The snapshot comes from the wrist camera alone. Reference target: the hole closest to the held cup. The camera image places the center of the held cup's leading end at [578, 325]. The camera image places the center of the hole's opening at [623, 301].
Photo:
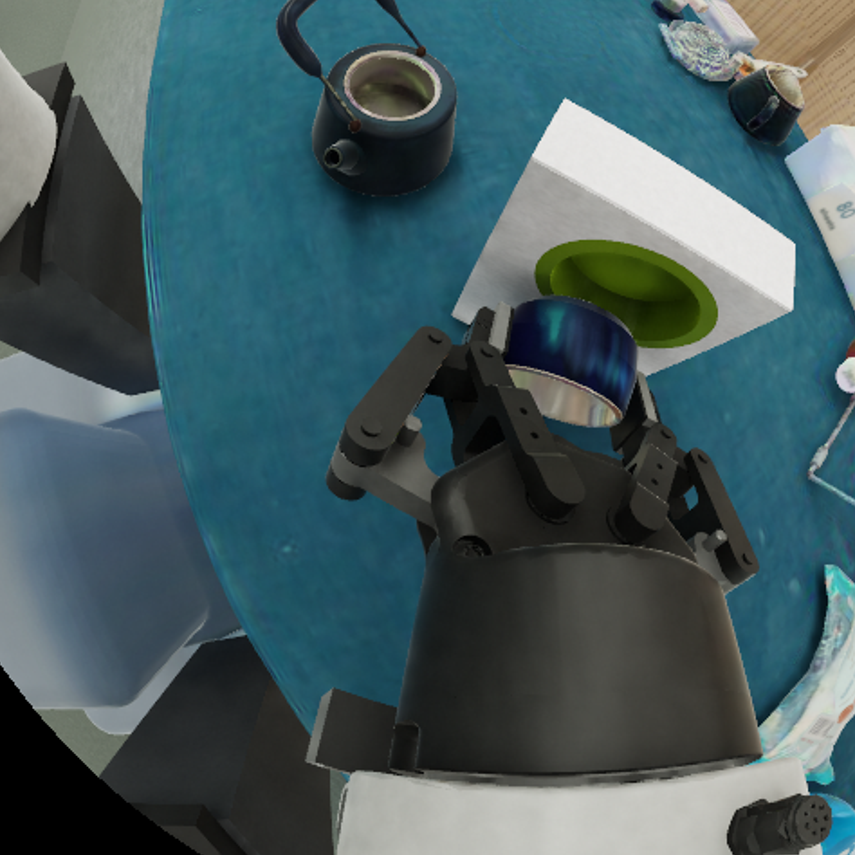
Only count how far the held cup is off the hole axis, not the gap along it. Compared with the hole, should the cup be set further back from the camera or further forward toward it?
Further forward

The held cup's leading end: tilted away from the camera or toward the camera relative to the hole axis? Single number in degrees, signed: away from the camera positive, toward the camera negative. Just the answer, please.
0

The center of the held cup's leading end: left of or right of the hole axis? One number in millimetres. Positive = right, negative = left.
-15

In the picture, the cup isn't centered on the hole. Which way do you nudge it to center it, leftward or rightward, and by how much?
Rightward, 15 mm
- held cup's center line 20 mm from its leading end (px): [564, 364]
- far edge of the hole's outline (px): [610, 333]
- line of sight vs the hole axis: 60°
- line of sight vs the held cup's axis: 64°
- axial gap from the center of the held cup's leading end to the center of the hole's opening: 7 mm
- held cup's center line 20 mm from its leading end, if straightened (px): [563, 364]
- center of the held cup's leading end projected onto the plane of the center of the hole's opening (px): [582, 312]
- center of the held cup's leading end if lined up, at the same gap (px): [619, 316]
